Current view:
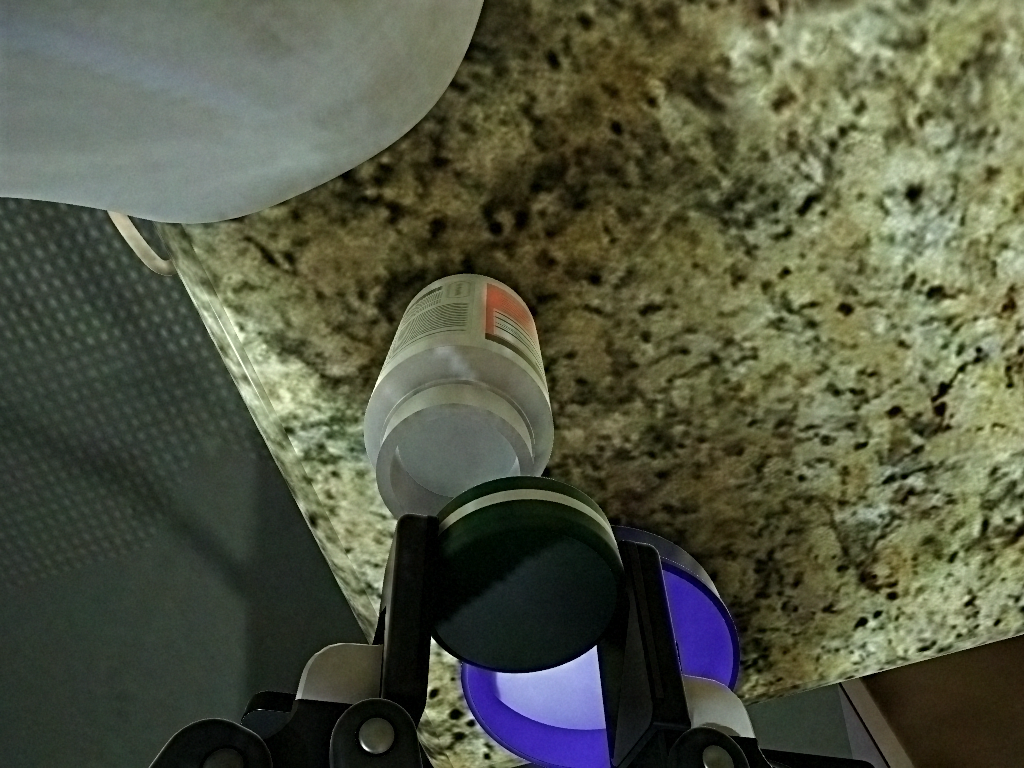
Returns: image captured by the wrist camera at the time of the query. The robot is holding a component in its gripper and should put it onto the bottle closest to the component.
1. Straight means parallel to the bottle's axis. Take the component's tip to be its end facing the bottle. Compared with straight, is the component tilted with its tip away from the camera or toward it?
It's tilted with its tip toward the camera.
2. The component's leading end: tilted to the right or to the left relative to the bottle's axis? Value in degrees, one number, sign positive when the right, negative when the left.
-3
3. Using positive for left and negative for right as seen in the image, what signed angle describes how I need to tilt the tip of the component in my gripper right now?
-3°
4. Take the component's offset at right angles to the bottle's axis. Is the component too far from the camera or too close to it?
Too far from the camera, by 2.8 mm.
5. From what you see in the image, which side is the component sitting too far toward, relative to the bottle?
The right
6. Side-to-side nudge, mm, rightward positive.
-14.2 mm
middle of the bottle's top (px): (455, 475)
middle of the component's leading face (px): (518, 554)
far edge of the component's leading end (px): (514, 625)
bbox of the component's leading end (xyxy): [420, 474, 613, 624]
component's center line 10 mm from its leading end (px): (522, 589)
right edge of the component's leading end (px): (613, 551)
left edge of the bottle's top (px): (375, 474)
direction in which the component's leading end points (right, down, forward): [-0.08, -0.47, 0.88]
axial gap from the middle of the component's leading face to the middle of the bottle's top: 27.5 mm
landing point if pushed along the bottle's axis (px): (514, 486)
